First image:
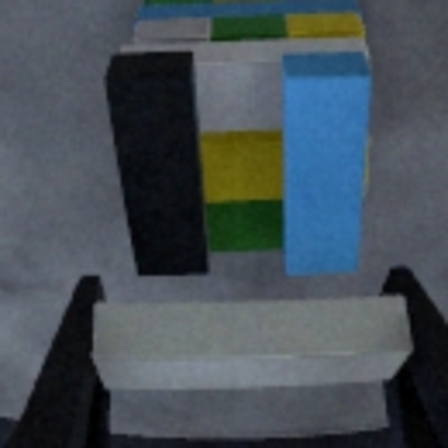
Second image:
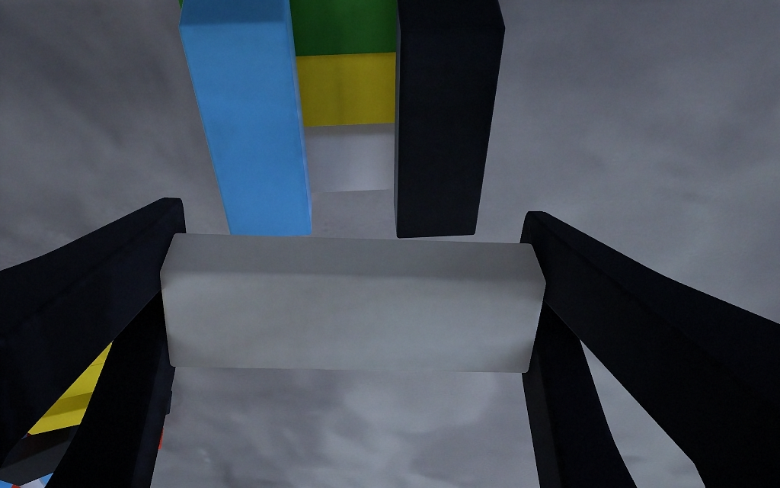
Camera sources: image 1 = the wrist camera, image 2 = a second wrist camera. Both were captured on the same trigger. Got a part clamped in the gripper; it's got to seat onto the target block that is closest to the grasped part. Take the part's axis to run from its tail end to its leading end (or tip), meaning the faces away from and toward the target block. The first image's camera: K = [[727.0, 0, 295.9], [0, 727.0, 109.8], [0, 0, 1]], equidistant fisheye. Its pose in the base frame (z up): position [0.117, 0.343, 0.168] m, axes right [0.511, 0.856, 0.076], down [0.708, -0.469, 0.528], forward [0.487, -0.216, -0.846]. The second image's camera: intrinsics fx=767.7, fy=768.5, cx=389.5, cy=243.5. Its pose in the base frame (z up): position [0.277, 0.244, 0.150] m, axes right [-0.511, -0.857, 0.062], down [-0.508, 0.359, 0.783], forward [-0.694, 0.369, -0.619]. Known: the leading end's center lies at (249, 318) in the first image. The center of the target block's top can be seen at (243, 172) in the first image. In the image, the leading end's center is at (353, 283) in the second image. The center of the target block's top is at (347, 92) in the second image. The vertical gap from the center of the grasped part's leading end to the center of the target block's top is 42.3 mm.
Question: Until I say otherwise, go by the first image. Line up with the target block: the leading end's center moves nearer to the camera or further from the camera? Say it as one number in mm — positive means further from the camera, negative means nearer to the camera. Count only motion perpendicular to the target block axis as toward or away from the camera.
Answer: +0.3
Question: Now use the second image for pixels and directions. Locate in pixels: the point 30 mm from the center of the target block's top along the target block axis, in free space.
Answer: (352, 218)
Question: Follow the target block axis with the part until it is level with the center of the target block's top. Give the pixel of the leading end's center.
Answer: (346, 94)
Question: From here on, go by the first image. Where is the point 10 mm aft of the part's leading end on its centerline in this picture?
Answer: (252, 373)
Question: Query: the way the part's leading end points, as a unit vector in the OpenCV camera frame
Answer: [-0.08, -0.78, 0.62]
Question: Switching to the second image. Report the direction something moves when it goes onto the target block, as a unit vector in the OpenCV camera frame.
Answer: [-0.06, -0.78, 0.62]
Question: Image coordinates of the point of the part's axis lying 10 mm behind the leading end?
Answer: (354, 325)
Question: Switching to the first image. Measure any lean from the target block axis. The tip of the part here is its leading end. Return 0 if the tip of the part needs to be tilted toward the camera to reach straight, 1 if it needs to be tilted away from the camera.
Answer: 1
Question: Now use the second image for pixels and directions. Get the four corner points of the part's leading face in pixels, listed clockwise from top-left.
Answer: (173, 231), (532, 241), (515, 330), (182, 323)
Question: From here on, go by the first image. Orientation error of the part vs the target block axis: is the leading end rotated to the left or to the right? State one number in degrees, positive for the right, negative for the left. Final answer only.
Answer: -1.1
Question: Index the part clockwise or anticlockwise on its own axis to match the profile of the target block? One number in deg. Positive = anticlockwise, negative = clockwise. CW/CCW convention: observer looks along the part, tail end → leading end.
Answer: +4.1
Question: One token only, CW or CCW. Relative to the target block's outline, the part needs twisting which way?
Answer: CCW
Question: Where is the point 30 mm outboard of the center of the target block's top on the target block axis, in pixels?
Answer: (246, 270)
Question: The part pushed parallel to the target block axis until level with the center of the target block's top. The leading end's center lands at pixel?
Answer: (244, 171)
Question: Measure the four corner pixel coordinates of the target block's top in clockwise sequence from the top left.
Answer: (200, 142), (283, 139), (283, 201), (205, 204)
